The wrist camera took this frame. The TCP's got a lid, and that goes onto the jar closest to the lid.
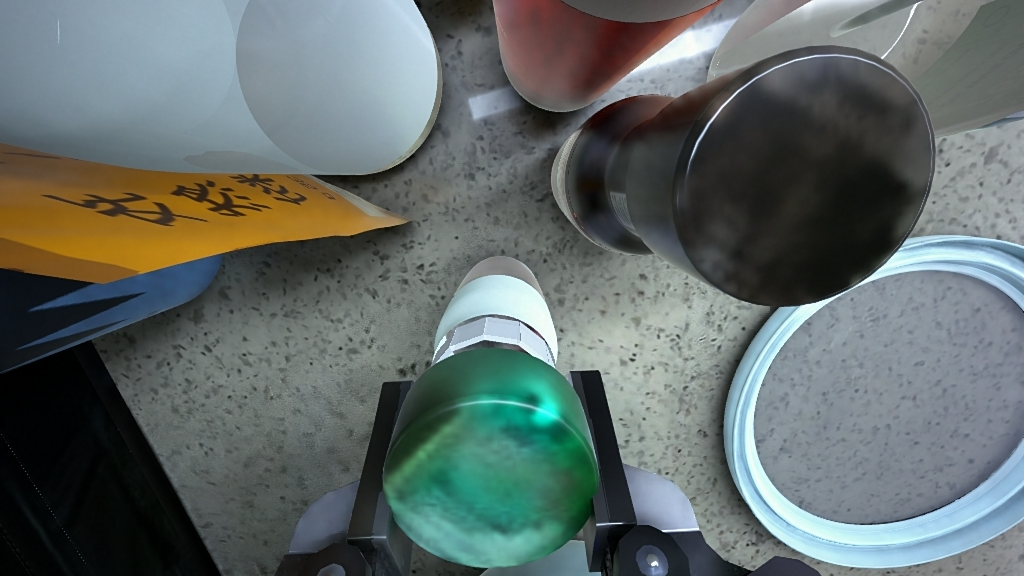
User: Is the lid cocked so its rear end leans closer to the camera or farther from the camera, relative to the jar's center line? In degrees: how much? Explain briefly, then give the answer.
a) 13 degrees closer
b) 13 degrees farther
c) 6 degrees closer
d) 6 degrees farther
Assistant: If it were straight, the lid would be seen about 33° from end-on
It's seen about 39° from end-on
Its rear end leans 39 - 33 = 6° farther from the camera, so its leading end points closer to the camera
So: d
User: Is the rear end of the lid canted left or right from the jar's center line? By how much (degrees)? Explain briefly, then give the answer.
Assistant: Leading end at (493, 429)
10 mm back along its center line: (492, 462)
If it were straight, that would be at (490, 458)
The difference has a component of 1.8 px right
At about 4.97 px/mm, that's 1.8 / 4.97 = 0.4 mm
Its rear end leans asin(0.4 / 10) = 2° that way, so its leading end points left
So: 2 degrees right
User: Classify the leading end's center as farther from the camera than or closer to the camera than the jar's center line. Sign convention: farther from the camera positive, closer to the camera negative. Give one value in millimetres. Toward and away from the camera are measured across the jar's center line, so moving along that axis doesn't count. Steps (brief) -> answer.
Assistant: Leading end at (493, 429), jar at (491, 399)
Gap along the axis ≈ 17.3 mm
Pushed straight on, it lands at (496, 392)
Its miss has a component of 7.5 px closer to the camera
Scale that way ≈ 3.44 px/mm
Offset = 7.5 / 3.44 = 2.2 mm
So: -2.2
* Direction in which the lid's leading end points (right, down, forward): [-0.02, -0.36, 0.93]
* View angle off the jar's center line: 29 degrees
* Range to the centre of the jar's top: 11.7 cm
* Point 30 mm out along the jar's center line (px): (484, 476)
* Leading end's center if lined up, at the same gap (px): (488, 438)
